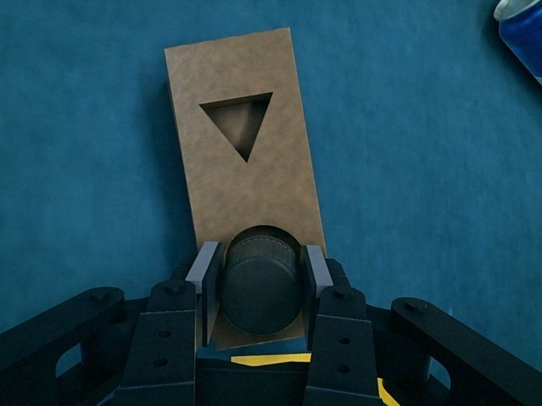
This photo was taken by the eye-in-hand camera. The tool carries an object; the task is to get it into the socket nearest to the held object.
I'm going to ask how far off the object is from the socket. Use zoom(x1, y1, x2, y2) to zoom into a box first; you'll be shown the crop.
zoom(150, 190, 330, 370)
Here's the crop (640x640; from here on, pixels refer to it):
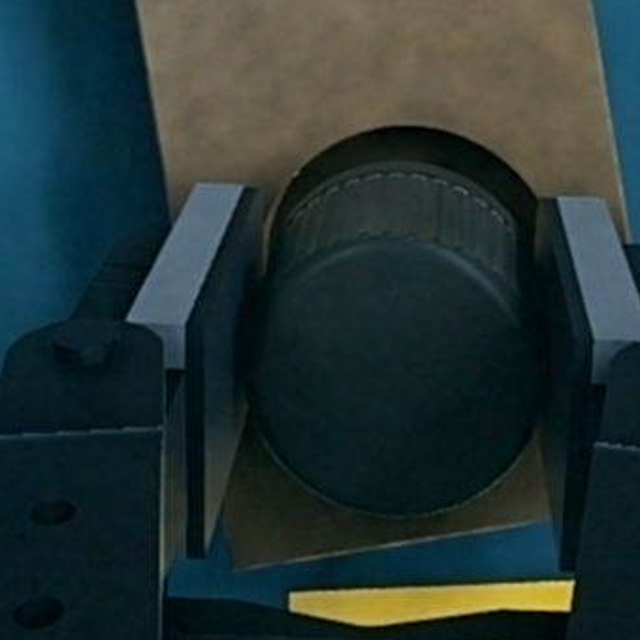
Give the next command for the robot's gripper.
Swing the object's tail end 14° up in the image, pivoting on its leading end. Then push it straight in.
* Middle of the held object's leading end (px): (402, 294)
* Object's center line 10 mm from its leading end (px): (398, 338)
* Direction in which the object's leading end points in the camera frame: [0.02, -0.27, 0.96]
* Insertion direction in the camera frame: [0.01, -0.02, 1.00]
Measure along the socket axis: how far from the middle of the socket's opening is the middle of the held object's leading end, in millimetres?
Can't tell exactly when looking along the axis: probably 0 to 8 mm. A look from the side would help.
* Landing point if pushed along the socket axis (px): (403, 284)
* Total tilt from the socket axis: 14°
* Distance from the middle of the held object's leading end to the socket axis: 0.6 mm
